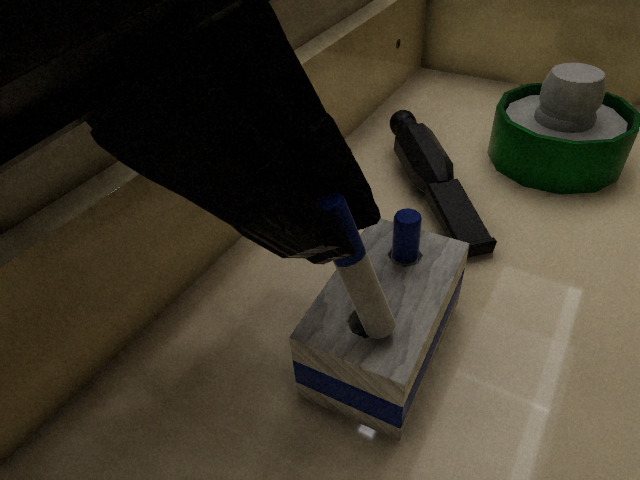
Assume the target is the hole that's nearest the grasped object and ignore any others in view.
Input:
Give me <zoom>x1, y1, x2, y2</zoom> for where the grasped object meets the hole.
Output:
<zoom>310, 240, 470, 400</zoom>
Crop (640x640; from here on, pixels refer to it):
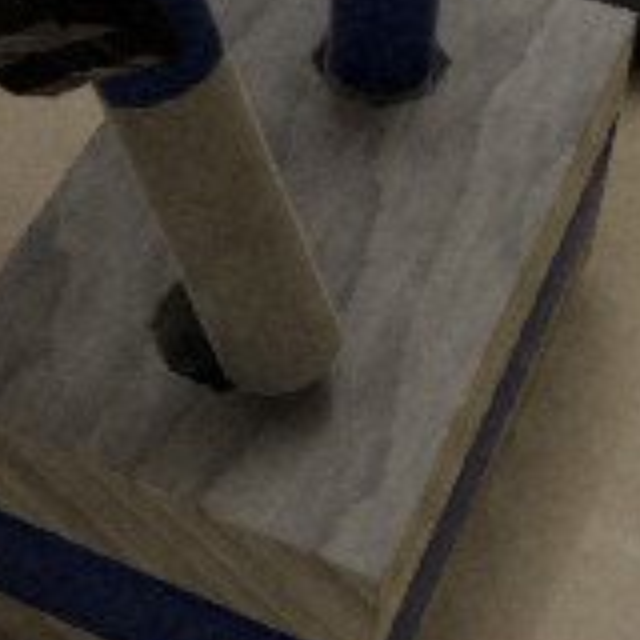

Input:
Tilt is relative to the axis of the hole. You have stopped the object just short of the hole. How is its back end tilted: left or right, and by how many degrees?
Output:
Left, 19°

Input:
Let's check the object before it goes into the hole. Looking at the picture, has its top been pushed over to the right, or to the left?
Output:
Left

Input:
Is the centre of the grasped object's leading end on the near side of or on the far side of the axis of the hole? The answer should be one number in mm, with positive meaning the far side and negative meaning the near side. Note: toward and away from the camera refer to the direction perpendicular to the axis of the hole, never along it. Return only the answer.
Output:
-4.2

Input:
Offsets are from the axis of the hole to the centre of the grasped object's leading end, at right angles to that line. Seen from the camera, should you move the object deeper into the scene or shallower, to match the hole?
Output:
Deeper

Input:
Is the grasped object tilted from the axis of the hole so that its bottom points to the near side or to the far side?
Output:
near side

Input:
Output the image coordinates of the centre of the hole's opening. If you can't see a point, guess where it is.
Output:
(224, 327)

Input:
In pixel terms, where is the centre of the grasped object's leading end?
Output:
(283, 351)

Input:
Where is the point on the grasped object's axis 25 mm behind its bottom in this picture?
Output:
(168, 86)

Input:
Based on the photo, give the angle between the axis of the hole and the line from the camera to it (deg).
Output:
39 deg

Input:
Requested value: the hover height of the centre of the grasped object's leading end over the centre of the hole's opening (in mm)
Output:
2.9 mm

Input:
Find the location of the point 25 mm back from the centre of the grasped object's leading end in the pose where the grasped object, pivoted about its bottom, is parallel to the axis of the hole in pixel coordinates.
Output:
(294, 100)

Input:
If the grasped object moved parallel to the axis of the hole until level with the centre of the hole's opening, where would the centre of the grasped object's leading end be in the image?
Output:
(282, 376)

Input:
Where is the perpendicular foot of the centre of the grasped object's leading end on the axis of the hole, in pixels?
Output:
(224, 302)
